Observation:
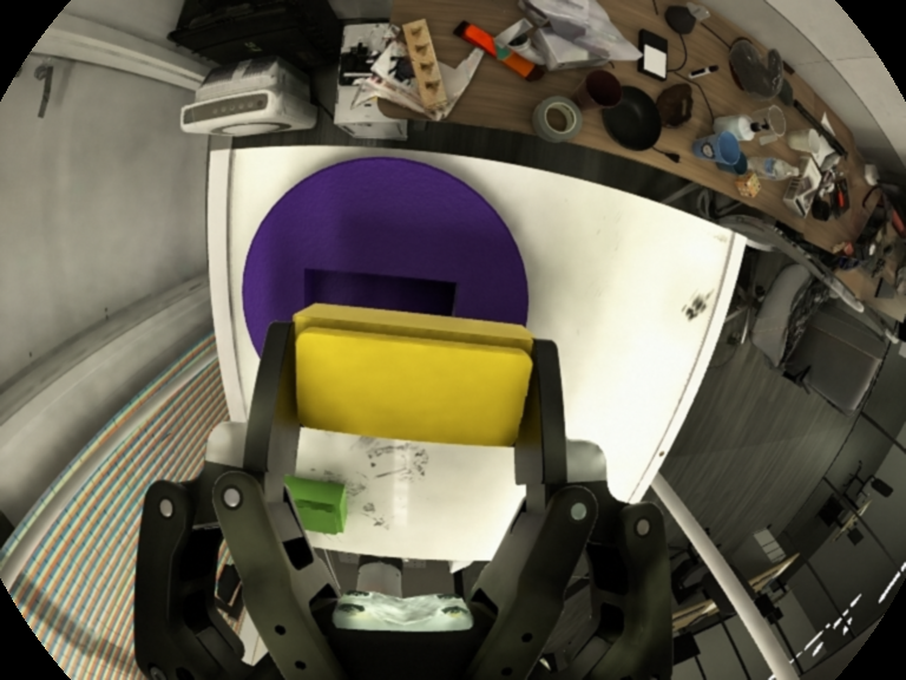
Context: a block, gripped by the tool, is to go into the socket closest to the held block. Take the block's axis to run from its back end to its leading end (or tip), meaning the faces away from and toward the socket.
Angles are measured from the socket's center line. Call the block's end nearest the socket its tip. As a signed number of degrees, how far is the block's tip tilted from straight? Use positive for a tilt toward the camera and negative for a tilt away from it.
-9°
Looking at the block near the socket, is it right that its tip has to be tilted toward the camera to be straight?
Yes
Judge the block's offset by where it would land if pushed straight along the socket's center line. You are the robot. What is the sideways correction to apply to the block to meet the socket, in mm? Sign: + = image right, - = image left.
-17.2 mm
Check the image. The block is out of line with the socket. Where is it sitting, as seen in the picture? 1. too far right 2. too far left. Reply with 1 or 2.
1
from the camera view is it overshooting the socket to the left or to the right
to the right
